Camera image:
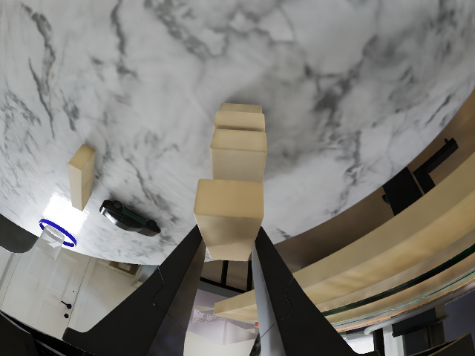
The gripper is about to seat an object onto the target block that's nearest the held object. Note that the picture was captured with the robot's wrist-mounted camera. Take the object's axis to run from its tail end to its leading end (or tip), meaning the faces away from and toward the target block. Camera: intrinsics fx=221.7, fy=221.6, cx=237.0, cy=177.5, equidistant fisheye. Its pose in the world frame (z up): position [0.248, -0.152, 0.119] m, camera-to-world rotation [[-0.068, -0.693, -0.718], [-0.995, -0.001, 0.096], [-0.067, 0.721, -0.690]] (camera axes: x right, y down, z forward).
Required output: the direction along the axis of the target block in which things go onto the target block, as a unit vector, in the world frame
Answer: [0.00, 0.00, -1.00]
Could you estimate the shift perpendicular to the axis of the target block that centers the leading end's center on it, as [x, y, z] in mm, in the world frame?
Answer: [-3.1, -1.5, 0.0]
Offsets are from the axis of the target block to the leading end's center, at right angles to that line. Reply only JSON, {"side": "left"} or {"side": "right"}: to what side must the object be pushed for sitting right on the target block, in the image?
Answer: {"side": "right"}
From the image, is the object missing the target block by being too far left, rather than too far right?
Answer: Yes
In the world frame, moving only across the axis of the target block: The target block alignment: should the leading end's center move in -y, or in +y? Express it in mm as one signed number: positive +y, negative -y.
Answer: -1.5
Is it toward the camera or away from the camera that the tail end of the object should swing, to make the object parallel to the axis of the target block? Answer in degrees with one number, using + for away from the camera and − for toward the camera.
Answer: -11
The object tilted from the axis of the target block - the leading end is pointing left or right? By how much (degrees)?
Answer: left, 2°
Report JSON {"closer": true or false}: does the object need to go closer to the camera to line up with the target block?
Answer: {"closer": false}
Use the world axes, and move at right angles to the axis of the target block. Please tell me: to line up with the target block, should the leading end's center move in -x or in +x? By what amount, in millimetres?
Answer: -x, 3.1 mm
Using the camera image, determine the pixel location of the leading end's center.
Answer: [230, 218]
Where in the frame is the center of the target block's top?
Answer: [235, 201]
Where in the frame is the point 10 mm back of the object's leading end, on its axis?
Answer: [229, 237]
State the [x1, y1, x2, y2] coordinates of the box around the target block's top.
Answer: [208, 147, 268, 235]
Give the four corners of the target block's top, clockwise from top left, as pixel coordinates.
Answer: [208, 147], [268, 151], [253, 235], [215, 233]
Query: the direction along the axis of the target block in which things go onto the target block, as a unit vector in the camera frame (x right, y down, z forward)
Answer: [0.07, -0.72, 0.69]
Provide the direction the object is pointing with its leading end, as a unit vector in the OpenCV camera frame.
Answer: [0.05, -0.84, 0.54]
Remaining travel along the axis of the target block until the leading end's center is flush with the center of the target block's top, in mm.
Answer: 12.9 mm
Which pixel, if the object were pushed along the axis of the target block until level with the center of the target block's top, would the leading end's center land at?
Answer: [232, 198]
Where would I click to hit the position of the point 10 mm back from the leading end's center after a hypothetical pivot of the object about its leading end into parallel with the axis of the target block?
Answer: [228, 235]
